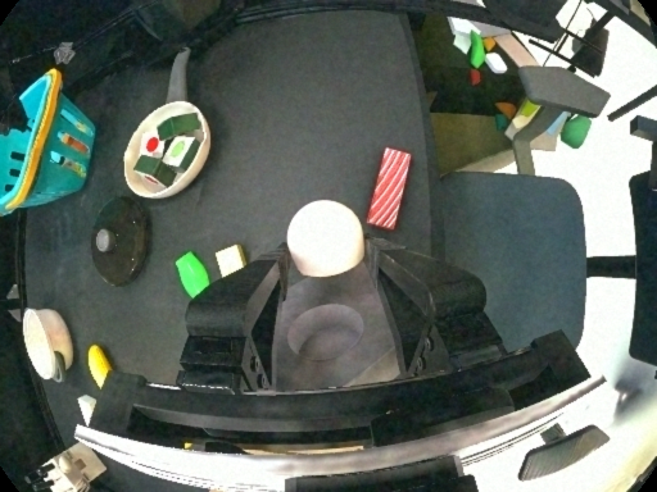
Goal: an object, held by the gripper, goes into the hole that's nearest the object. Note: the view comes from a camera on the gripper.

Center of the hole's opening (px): [324, 329]
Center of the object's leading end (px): [330, 259]
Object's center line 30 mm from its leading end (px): [317, 206]
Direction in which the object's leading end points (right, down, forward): [0.21, 0.88, 0.43]
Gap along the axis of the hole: 28.5 mm
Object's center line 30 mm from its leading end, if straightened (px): [317, 206]
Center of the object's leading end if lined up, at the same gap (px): [311, 286]

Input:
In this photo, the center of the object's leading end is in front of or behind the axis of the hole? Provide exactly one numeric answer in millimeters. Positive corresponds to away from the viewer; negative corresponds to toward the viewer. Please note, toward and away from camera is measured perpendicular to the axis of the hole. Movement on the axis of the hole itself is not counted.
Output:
20.5

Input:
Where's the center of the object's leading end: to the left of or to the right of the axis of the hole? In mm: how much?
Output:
Right, 12.7 mm

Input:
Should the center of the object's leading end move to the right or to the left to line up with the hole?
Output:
Left
